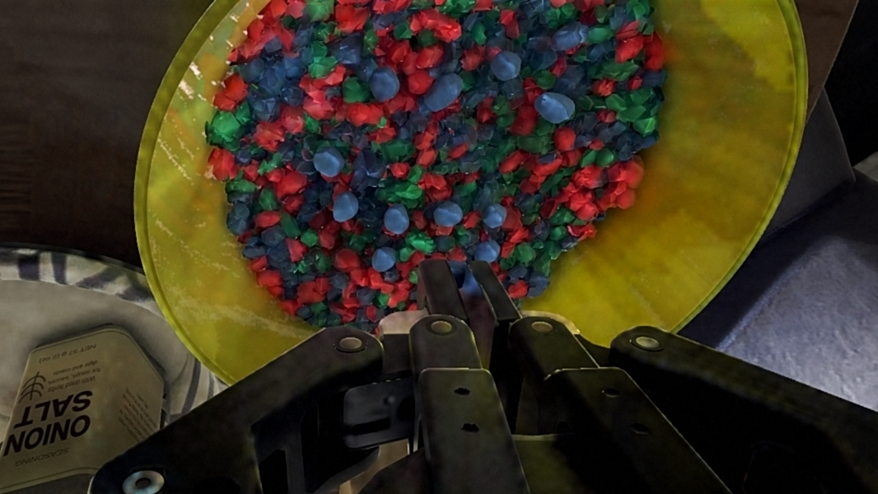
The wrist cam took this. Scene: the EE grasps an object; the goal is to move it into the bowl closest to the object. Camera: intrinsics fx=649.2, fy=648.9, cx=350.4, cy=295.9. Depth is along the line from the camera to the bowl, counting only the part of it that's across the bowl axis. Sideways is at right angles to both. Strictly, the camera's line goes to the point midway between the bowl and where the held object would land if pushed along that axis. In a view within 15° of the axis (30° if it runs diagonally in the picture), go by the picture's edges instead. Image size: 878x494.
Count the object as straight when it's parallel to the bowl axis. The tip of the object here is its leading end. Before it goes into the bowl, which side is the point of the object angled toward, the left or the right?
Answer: It's angled toward the right.
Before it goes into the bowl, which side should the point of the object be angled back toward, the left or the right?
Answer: It should be angled back toward the left.
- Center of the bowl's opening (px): (472, 240)
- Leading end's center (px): (453, 268)
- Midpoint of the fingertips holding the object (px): (451, 290)
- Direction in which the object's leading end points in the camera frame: [-0.03, -0.76, 0.65]
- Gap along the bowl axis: 9 mm
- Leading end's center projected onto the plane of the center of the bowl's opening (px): (445, 248)
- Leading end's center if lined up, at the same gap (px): (480, 260)
